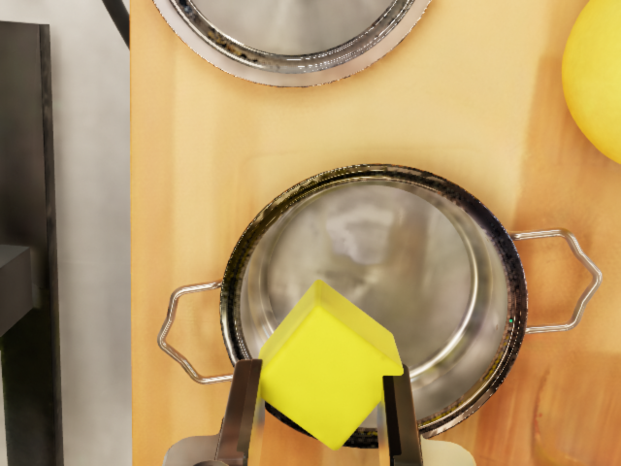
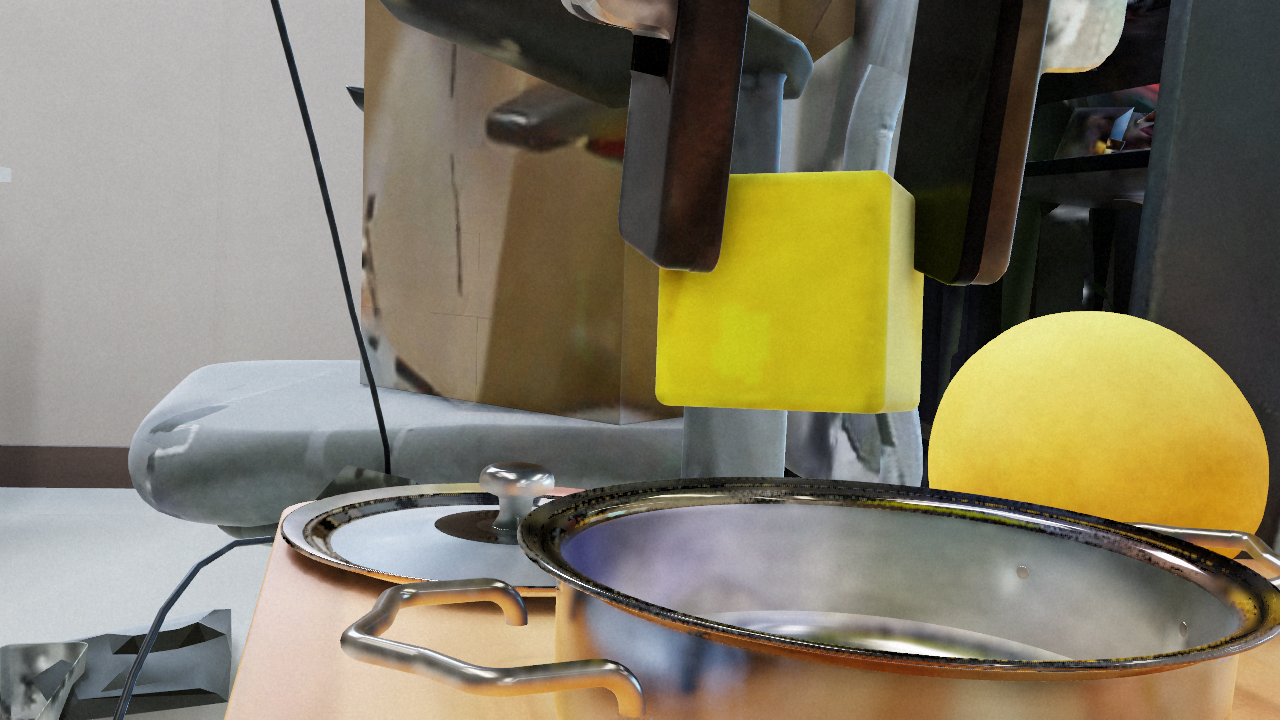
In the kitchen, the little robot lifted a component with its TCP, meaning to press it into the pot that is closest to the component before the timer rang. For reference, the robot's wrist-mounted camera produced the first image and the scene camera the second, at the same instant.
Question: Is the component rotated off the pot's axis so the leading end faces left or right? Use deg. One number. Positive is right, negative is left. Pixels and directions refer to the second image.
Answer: 2
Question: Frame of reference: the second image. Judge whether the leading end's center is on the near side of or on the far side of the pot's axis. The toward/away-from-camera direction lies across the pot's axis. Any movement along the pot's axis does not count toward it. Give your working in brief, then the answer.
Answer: The second image: leading end at [792, 408], pot at [884, 545]
The first image: leading end at [326, 342], pot at [373, 316]
Let g be the gap along the axis, d the offset away from the second image's camera, and s the offset to the right in the second image
s ≈ -13.5 mm
In the second image it looks 16.7 mm out along the axis: 0.98 g + 0.21 d + 0.01 s = 16.7
In the first image it looks 5.5 mm out along the axis: 0.41 g - 0.74 d + 0.54 s = 5.5
Solving: g = 18.7 mm, d = -6.9 mm
Answer: near side
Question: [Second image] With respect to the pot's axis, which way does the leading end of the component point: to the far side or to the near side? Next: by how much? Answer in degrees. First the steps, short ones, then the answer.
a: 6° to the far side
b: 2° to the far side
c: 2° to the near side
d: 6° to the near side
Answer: If it were straight, the component would be seen about 83° from end-on
It's seen about 89° from end-on
Its tail end leans 89 - 83 = 6° to the far side, so its leading end points to the near side
Answer: d
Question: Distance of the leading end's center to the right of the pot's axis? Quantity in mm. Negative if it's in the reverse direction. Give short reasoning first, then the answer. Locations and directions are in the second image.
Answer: Leading end at [792, 408], pot at [884, 545]
Gap along the axis ≈ 18.7 mm
Pushed straight in, it lands at [783, 546]
Its miss has a component of 100.9 px left
Scale that way ≈ 7.47 px/mm
Offset = 100.9 / 7.47 = 13.5 mm
Answer: -13.5
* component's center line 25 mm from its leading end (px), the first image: [326, 375]
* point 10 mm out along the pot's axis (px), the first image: [375, 329]
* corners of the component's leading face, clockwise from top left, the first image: [318, 276], [394, 334], [334, 406], [258, 349]
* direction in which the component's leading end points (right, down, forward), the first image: [0.02, -0.18, 0.98]
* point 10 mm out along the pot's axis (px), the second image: [889, 473]
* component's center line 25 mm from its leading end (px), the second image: [798, 220]
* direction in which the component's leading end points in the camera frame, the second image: [-0.03, 1.00, -0.01]
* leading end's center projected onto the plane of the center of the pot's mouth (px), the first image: [326, 316]
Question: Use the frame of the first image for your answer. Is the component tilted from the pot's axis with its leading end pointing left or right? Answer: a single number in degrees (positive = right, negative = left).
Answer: -1
